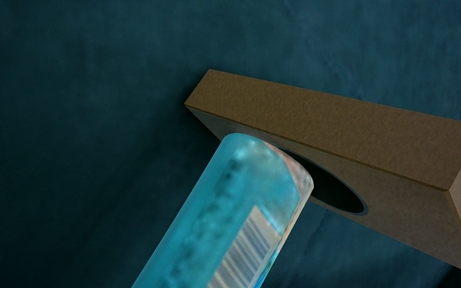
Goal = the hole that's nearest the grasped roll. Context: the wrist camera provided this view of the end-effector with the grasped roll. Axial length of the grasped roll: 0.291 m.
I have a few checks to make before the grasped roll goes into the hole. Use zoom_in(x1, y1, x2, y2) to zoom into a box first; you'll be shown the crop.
zoom_in(140, 8, 420, 288)
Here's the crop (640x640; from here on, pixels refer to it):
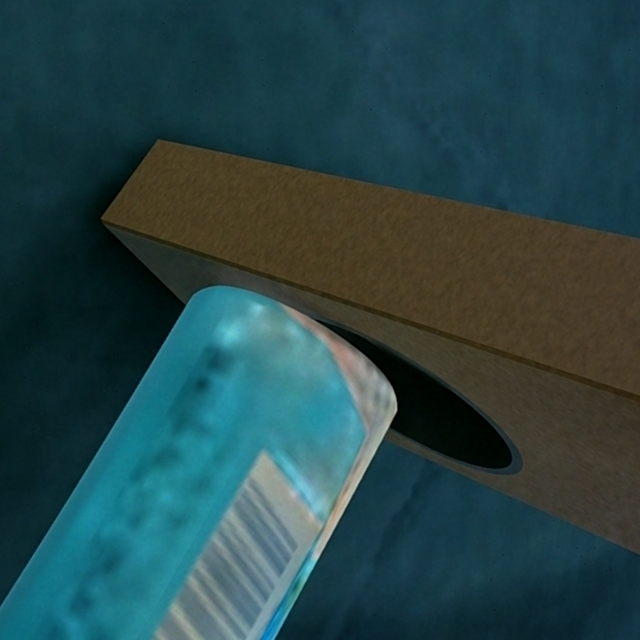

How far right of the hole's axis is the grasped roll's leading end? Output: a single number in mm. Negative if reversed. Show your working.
Leading end at (298, 347), hole at (390, 394)
Gap along the axis ≈ 2.0 mm
Pushed straight in, it lands at (304, 338)
Its miss has a component of 102.3 px left
Scale that way ≈ 5.22 px/mm
Offset = 102.3 / 5.22 = 19.6 mm
So: -19.6

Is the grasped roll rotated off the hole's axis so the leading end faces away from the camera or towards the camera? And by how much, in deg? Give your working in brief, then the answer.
If it were straight, the grasped roll would be seen about 77° from end-on
It's seen about 75° from end-on
Its back end leans 77 - 75 = 2° towards the camera, so its leading end points away from the camera
So: 2° away
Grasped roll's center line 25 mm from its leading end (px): (234, 458)
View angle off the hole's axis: 76°
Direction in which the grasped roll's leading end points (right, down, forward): [0.51, -0.82, 0.25]
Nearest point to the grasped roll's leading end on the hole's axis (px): (384, 403)
